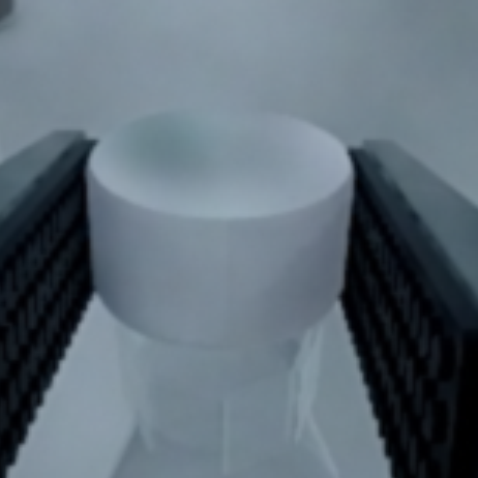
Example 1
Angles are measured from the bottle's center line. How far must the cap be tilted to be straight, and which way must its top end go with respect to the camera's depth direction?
11 degrees, top end toward the camera
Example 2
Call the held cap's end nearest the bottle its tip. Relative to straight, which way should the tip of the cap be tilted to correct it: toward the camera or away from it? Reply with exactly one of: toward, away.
away
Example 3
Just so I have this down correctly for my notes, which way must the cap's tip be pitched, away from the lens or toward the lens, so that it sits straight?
Away
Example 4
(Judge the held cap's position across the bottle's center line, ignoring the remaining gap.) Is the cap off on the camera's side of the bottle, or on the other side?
the other side
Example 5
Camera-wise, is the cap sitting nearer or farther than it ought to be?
farther
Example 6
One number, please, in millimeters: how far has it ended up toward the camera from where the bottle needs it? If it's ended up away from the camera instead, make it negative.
-3 mm
